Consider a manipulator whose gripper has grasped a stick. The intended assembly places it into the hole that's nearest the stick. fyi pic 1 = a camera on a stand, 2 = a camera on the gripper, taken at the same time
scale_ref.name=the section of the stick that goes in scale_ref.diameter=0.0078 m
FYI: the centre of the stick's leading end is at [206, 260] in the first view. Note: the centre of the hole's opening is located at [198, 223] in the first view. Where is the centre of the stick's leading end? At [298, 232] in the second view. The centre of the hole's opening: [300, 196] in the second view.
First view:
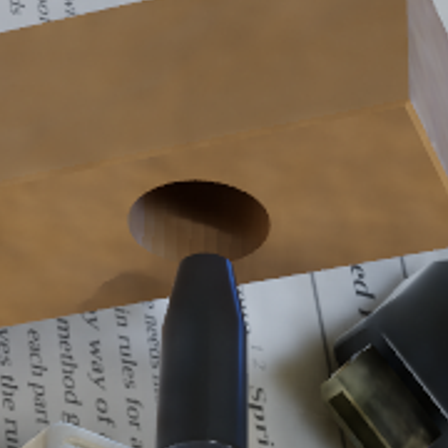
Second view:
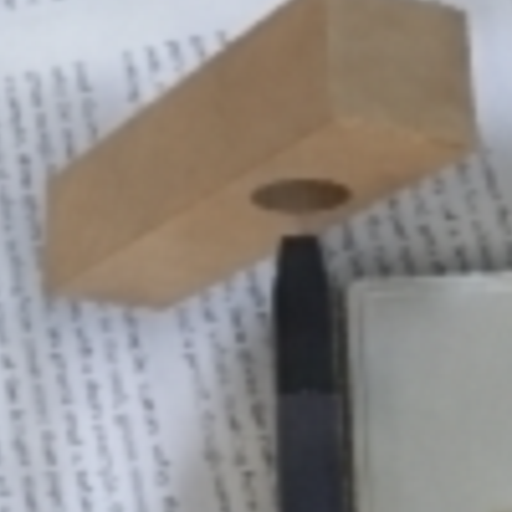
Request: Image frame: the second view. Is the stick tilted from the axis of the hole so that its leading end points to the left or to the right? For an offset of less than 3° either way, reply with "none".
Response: none
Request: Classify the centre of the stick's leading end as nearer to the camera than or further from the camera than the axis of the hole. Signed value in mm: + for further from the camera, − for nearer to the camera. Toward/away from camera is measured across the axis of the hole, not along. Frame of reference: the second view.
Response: -2.0
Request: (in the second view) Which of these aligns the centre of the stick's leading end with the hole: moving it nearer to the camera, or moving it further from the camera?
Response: further
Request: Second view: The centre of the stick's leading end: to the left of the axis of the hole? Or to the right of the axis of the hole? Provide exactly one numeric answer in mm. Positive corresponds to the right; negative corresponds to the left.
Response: -0.4
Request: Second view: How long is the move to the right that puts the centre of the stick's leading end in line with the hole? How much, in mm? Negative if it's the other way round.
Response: 0.4
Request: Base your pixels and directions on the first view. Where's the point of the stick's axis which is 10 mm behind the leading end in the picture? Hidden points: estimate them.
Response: [203, 352]
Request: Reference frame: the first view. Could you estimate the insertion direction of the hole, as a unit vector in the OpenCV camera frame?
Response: [0.09, -0.77, 0.64]
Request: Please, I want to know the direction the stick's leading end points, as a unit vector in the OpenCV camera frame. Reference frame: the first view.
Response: [0.08, -0.77, 0.63]
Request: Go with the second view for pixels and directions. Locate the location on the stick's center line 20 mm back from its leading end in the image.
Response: [306, 387]
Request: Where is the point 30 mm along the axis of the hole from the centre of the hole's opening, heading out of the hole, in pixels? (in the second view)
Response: [309, 426]
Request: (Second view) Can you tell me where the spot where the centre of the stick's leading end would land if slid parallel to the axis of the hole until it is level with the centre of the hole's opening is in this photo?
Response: [297, 191]
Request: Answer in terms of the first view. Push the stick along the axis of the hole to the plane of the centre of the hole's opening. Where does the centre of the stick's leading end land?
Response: [207, 211]
